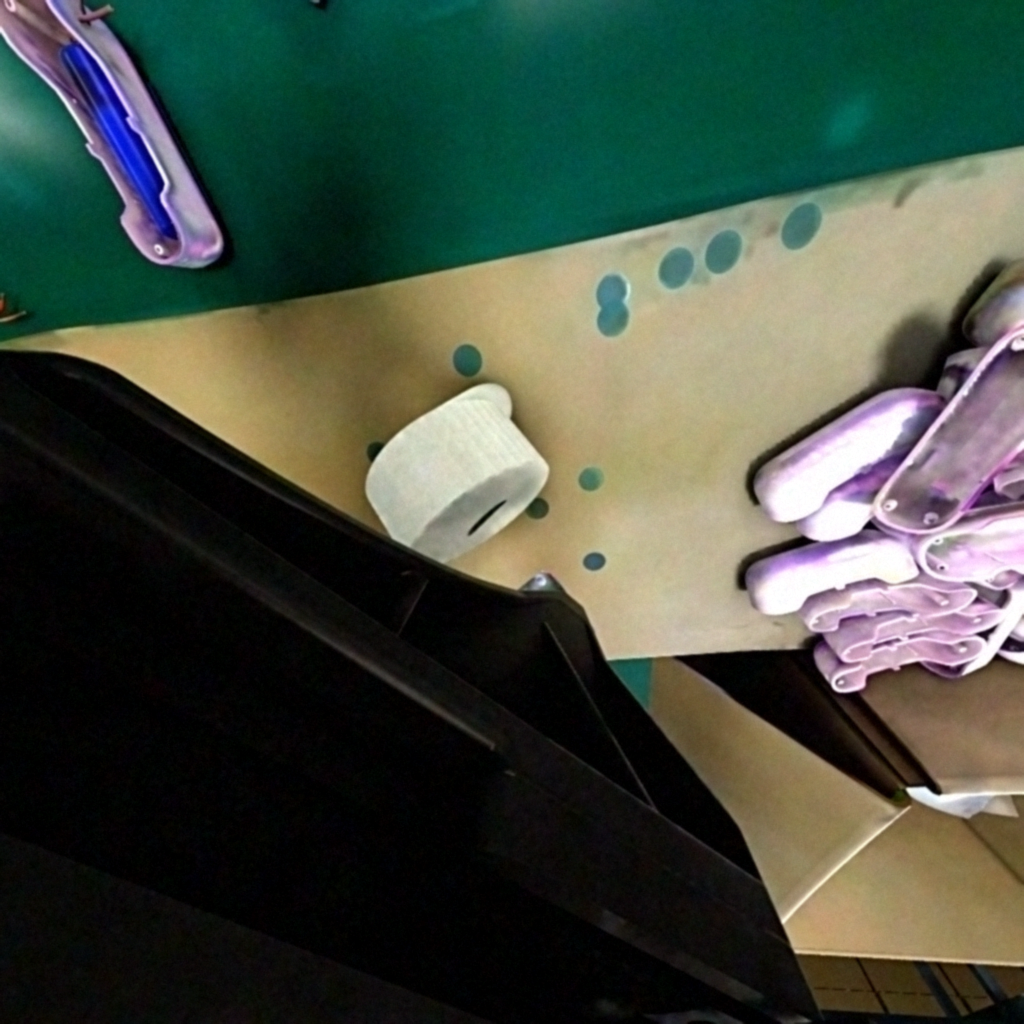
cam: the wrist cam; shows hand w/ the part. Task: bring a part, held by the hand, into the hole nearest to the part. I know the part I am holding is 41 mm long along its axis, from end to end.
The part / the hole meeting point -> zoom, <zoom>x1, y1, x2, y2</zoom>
<zoom>420, 470, 570, 620</zoom>
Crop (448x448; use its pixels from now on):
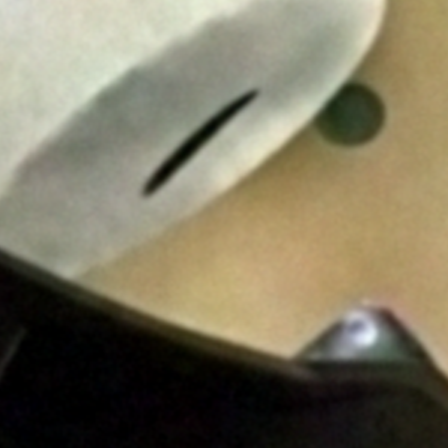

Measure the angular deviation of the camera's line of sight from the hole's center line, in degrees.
73.5°

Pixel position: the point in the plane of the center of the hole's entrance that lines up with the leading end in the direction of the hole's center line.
x=184, y=142

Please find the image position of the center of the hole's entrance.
x=191, y=147

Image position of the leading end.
x=321, y=333

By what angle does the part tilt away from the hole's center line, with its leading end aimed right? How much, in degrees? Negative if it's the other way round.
-0.3

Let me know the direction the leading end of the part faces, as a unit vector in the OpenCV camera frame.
[-0.59, -0.77, 0.23]

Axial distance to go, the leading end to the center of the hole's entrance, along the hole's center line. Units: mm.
33 mm
